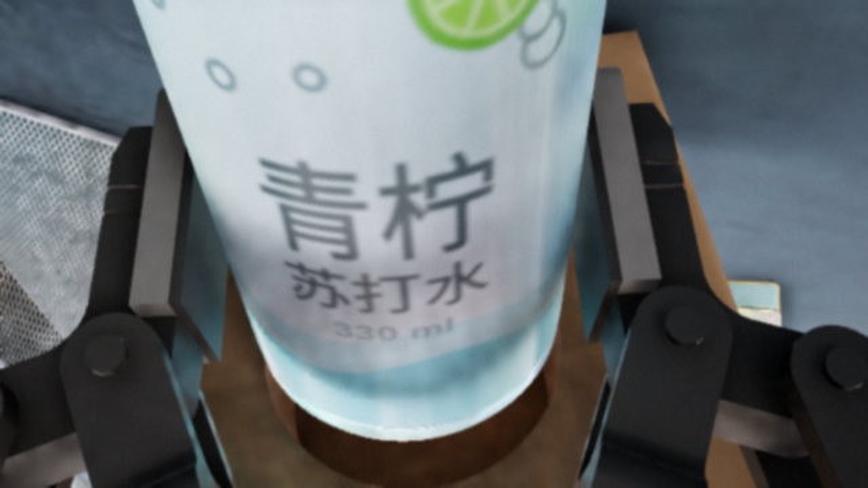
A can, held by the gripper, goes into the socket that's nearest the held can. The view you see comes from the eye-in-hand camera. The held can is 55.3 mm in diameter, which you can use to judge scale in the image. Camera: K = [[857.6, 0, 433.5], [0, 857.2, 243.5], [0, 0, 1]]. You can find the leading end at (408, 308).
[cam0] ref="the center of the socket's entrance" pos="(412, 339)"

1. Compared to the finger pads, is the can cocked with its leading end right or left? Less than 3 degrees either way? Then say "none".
none
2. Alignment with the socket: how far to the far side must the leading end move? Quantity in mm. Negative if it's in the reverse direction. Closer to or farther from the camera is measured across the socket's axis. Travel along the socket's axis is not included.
-4
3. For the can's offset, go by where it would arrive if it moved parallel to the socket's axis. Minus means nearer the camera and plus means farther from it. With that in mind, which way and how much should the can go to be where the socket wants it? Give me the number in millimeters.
-4 mm
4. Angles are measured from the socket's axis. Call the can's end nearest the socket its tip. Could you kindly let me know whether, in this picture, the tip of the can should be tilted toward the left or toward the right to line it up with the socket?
The tip should be tilted toward the right.
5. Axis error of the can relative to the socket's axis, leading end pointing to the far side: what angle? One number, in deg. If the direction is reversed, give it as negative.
-8
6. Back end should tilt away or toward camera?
toward
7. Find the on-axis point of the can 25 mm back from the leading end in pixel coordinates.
(399, 222)
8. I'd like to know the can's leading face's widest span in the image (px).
294 px
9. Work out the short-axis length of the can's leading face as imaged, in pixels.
244 px
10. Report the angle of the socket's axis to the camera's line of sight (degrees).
24 degrees
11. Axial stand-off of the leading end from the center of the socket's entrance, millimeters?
6 mm
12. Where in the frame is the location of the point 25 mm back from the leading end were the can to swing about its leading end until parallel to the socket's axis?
(398, 241)
